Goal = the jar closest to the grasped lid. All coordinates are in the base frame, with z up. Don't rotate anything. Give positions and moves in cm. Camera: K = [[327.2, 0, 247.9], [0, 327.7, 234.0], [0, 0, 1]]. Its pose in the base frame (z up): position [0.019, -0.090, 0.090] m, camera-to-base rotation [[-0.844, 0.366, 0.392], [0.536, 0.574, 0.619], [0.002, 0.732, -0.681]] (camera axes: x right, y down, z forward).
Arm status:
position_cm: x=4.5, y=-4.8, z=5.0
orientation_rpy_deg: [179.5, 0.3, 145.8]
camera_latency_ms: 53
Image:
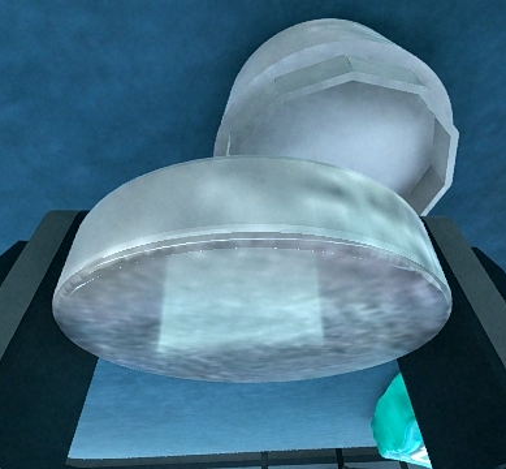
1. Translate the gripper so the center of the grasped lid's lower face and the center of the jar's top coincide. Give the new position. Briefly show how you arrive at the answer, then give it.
Now at x=4.5, y=-4.8, z=5.0
Move by x=-1.6, y=0.9, z=-2.2
x: 4.5 - 1.6 = 2.9
y: -4.8 + 0.9 = -3.9
z: 5.0 - 2.2 = 2.8
So: x=2.9, y=-3.9, z=2.8
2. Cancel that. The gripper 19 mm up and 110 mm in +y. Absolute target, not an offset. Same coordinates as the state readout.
x=4.5, y=6.2, z=6.9
